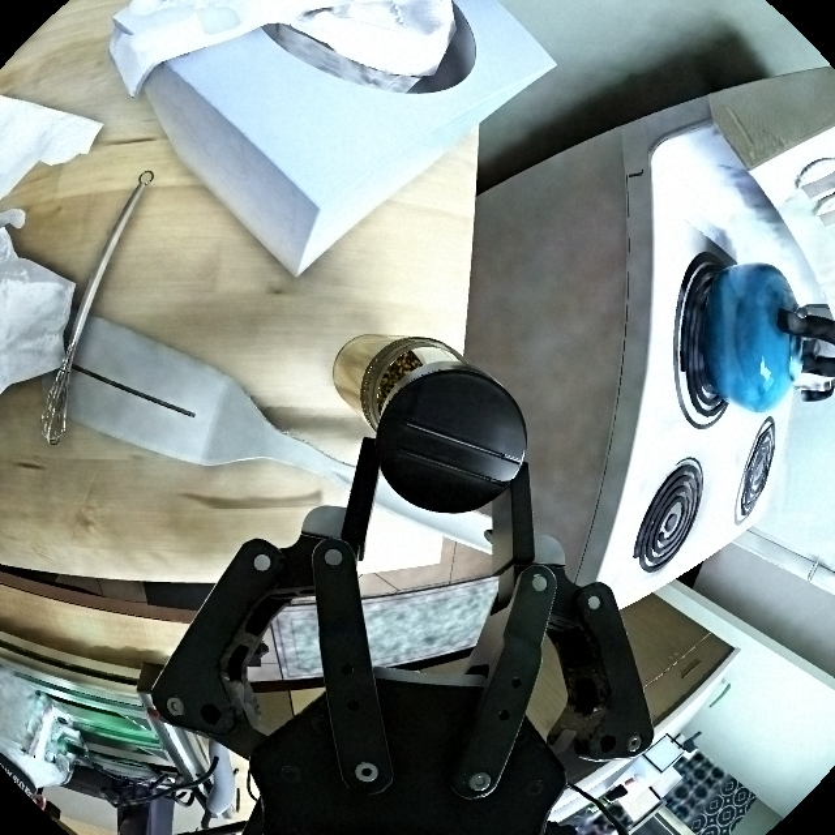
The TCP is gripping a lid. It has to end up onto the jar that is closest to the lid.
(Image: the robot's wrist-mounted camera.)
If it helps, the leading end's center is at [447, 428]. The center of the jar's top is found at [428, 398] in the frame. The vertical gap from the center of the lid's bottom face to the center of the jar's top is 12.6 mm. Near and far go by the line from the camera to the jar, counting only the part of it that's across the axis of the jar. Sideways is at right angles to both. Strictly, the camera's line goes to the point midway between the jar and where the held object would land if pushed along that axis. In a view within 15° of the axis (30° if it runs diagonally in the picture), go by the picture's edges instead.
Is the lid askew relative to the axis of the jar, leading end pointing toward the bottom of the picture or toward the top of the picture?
Up
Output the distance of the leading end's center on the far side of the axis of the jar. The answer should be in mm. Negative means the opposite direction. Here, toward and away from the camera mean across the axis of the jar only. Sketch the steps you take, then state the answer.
Leading end at [447, 428], jar at [428, 398]
Gap along the axis ≈ 12.6 mm
Pushed straight on, it lands at [433, 420]
Its miss has a component of 15.0 px further from the camera
Scale that way ≈ 2.3 px/mm
Offset = 15.0 / 2.3 = 6.5 mm
Answer: 6.5
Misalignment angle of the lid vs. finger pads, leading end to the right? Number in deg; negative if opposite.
0
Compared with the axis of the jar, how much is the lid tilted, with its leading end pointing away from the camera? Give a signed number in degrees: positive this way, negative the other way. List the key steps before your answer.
Leading end at [447, 428]
10 mm back along its center line: [450, 437]
If it were straight, that would be at [460, 435]
The difference has a component of 7.3 px nearer to the camera
At about 2.51 px/mm, that's 7.3 / 2.51 = 2.9 mm
Its back end leans asin(2.9 / 10) = 17° that way, so its leading end points further from the camera
Answer: 17
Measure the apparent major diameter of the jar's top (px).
114 px
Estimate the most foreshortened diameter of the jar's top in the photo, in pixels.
103 px
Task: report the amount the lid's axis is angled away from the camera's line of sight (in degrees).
18°
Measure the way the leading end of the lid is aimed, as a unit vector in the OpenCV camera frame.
[-0.01, -0.27, 0.96]
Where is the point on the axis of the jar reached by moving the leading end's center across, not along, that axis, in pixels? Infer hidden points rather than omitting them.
[441, 405]
